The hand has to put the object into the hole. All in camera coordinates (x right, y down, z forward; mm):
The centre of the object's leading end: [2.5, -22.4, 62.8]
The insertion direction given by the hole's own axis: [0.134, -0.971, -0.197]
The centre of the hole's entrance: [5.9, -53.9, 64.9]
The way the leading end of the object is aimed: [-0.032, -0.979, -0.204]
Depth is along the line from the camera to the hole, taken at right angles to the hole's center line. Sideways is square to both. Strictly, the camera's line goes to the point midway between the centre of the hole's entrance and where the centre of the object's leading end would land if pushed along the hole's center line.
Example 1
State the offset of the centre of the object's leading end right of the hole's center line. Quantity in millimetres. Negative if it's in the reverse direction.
0.8

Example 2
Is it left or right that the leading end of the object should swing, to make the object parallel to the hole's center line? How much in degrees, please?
right, 10°

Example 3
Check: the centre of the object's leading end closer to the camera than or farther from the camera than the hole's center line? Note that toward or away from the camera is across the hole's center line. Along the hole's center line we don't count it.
closer
